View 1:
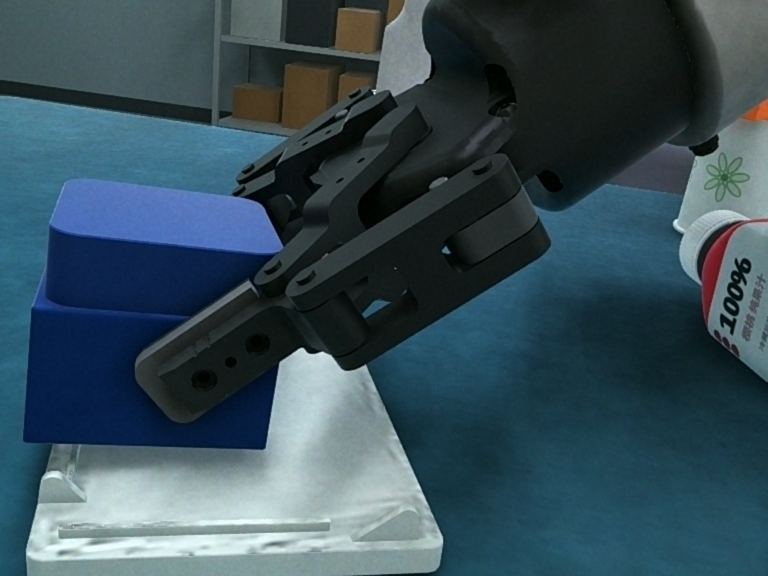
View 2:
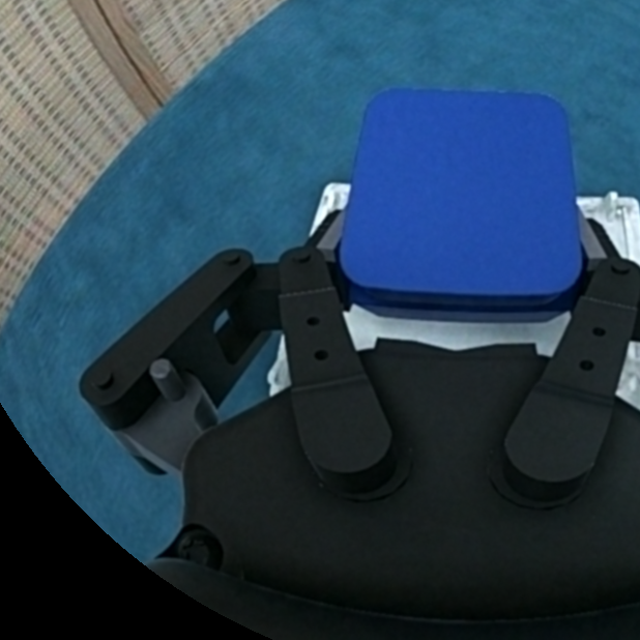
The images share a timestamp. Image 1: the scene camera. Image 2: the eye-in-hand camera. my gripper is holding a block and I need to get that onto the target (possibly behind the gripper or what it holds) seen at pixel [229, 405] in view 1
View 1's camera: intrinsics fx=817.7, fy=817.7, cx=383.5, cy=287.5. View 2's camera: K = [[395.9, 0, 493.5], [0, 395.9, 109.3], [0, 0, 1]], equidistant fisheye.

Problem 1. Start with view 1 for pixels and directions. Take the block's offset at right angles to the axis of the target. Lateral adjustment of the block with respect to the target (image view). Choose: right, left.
Right

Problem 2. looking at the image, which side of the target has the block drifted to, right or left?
left

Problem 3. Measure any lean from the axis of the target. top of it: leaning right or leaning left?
right

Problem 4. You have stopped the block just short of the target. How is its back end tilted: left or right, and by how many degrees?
Right, 5°

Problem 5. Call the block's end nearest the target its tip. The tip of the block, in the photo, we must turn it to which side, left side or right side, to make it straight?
right

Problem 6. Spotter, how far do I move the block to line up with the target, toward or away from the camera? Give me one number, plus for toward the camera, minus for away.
-4.0 mm

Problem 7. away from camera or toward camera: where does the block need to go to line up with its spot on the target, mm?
away from camera, 4.0 mm

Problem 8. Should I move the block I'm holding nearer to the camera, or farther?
I should move it farther.

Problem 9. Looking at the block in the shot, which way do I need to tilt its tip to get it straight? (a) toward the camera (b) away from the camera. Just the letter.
b

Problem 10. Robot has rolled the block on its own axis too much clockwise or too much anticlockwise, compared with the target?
anticlockwise

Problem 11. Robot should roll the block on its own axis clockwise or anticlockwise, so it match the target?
clockwise

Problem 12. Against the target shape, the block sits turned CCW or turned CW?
CCW
